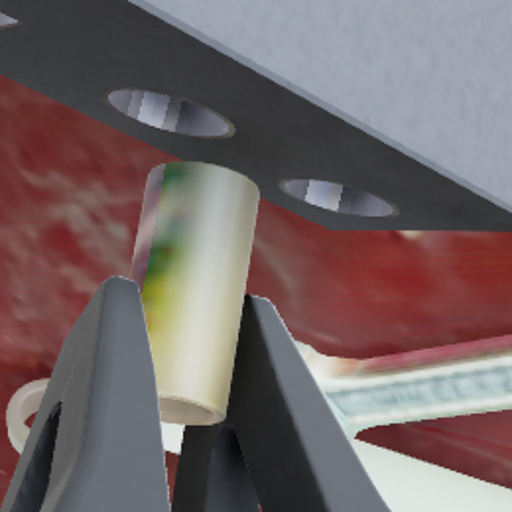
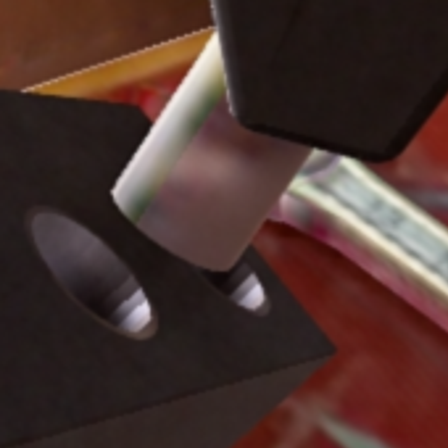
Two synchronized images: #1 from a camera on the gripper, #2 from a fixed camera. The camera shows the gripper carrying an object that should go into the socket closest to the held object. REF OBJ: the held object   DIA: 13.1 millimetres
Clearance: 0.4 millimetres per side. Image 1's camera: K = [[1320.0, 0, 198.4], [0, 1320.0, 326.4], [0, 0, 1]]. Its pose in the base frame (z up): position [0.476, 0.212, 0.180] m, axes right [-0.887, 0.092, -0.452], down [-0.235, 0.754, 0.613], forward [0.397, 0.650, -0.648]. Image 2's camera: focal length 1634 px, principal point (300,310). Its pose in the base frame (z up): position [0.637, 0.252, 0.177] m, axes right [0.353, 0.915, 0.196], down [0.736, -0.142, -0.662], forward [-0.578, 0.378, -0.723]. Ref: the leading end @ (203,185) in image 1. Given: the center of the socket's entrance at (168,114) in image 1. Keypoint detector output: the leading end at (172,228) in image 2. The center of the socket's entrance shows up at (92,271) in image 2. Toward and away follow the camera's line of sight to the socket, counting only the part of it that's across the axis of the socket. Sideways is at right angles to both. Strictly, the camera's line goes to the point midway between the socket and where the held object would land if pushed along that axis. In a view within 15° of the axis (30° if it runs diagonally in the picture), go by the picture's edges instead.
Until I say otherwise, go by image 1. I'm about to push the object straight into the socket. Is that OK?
No. Tilt the object's rear end 4.8° left and 10.3° farther from the camera, pivoting on its leading end. Move the object 6.0 mm left and 4.6 mm closer to the camera. Then push it straight in.
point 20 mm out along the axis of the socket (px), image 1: (122,283)
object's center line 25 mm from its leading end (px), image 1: (169,391)
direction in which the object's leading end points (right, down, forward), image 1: [0.15, -0.94, 0.29]
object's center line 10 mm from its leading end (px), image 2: (231,141)
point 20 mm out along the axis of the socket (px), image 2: (248,119)
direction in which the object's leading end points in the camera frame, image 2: [-0.56, 0.77, 0.30]
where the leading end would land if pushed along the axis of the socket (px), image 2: (130,268)
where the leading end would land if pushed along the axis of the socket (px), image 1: (216,138)
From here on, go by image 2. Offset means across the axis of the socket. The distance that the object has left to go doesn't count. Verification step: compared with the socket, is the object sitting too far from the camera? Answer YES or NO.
YES
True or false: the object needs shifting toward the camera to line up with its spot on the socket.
True
